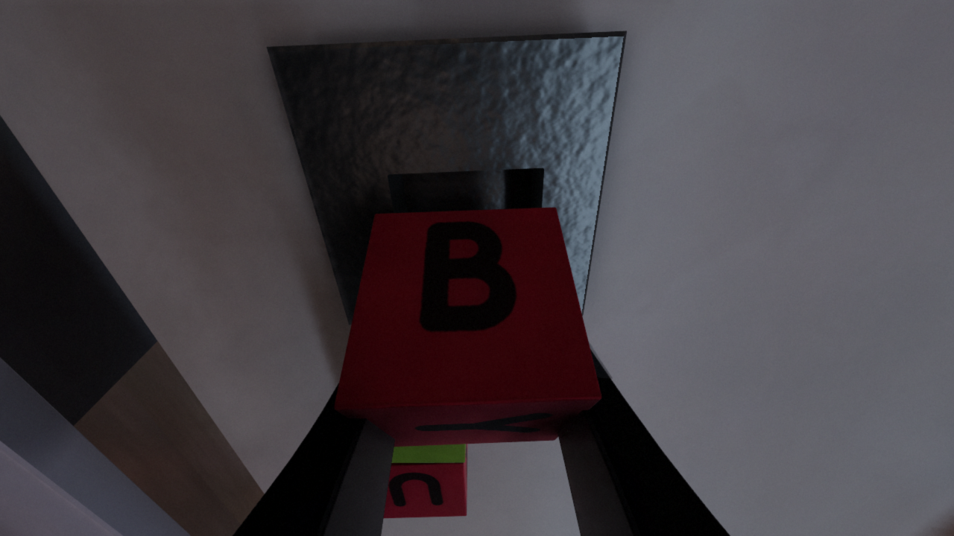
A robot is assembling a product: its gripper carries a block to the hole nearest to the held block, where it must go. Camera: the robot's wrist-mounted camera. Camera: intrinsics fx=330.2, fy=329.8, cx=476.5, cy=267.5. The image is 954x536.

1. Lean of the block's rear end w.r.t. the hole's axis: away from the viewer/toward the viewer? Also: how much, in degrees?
away, 24 degrees

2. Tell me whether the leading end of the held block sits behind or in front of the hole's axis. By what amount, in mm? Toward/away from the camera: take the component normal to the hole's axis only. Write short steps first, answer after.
Leading end at [469, 262], hole at [469, 241]
Gap along the axis ≈ 11.5 mm
Pushed straight in, it lands at [469, 247]
Its miss has a component of 6.3 px away from the viewer
Scale that way ≈ 2.47 px/mm
Offset = 6.3 / 2.47 = 2.6 mm
Answer: behind, 2.6 mm

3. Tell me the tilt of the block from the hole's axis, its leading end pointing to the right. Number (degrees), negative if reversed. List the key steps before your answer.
Leading end at [469, 262]
50 mm back along its center line: [472, 424]
If it were straight, that would be at [467, 380]
The difference has a component of 5.7 px to the right
At about 4.41 px/mm, that's 5.7 / 4.41 = 1.3 mm
Its rear end leans asin(1.3 / 50) = 1° that way, so its leading end points to the left
Answer: -1

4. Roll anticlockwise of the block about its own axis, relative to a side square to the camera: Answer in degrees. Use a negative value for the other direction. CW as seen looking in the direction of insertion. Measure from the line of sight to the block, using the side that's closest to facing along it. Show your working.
Across its leading end, its midline runs from [394, 265] to [543, 260]
Square to the camera, that would run from [394, 264] to [543, 261]
So it's rolled about 1° anticlockwise
Answer: 1

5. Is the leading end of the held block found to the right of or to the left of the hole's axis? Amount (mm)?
left, 0.1 mm

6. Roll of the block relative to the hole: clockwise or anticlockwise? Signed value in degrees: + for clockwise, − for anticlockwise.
0

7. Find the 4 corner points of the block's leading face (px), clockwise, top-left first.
[374, 212], [556, 205], [534, 297], [408, 302]

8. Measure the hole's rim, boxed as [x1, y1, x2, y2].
[387, 167, 544, 301]

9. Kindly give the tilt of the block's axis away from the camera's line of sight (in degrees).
53 degrees

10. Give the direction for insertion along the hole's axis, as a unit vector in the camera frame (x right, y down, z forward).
[-0.02, -0.50, 0.87]

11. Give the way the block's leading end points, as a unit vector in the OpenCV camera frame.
[-0.03, -0.81, 0.58]
